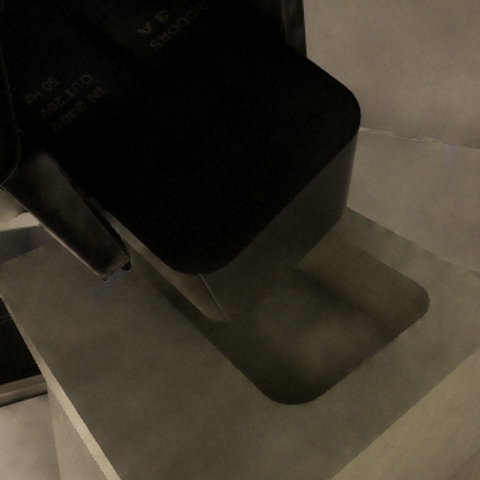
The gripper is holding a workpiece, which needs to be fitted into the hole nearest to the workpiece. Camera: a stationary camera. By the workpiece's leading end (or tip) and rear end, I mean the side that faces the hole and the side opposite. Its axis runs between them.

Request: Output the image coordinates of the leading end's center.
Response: [190, 173]

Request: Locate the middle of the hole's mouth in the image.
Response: [269, 274]

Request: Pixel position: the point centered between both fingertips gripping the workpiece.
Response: [188, 163]

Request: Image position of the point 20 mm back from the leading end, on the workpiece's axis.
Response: [172, 132]

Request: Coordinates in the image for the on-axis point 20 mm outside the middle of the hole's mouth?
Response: [260, 211]

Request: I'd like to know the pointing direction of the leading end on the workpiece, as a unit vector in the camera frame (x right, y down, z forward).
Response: [-0.01, 0.35, 0.94]

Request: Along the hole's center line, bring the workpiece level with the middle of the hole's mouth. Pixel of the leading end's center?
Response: [206, 246]

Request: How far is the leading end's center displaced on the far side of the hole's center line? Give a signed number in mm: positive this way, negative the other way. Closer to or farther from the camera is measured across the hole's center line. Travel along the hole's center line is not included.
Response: +17.9

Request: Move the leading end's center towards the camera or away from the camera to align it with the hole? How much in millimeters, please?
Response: 17.9 mm towards

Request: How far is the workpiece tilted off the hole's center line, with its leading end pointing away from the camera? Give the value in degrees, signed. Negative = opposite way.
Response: +33

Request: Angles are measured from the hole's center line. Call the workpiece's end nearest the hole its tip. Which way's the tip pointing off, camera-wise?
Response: Away from the camera.

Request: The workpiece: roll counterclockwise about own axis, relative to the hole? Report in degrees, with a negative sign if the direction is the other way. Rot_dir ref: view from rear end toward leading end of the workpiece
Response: +6

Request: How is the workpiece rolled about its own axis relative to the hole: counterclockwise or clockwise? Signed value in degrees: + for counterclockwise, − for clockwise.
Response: +6

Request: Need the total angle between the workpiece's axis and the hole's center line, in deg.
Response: 33
